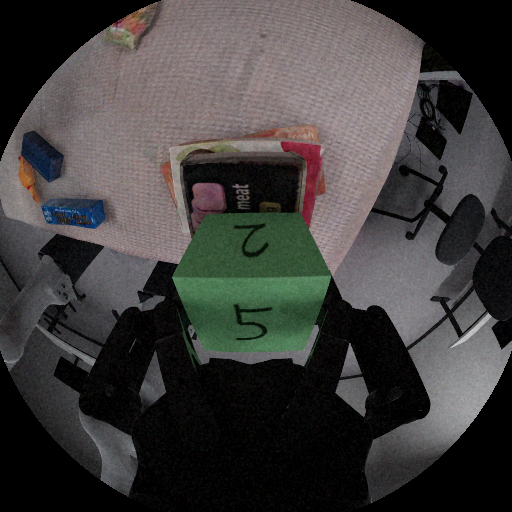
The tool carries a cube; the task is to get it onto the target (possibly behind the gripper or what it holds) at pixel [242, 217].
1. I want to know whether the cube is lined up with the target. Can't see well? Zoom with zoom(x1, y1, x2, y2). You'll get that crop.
zoom(100, 80, 410, 390)
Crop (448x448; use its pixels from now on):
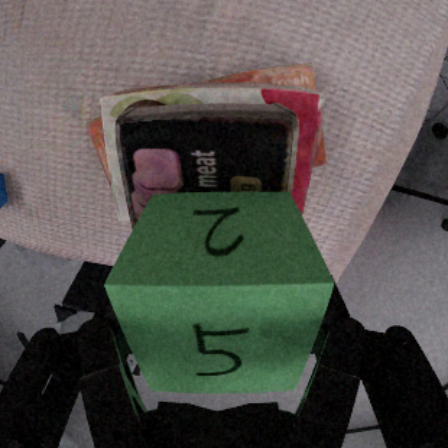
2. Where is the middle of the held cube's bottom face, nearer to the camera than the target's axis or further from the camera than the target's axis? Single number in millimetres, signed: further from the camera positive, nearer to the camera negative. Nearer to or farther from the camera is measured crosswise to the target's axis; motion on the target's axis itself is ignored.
27.4
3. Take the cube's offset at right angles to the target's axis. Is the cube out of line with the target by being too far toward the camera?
No
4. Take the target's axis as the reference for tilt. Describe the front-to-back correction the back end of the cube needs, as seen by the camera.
Leaning away from the camera
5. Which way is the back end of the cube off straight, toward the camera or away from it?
Toward the camera, by 4°.
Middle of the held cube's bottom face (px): [222, 249]
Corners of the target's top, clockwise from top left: [112, 131], [299, 127], [282, 256], [138, 256]
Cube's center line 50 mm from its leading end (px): [221, 316]
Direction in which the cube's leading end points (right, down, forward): [0.00, -0.58, 0.82]
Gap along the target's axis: 6.3 mm
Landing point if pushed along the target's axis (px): [222, 242]
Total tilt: 4°
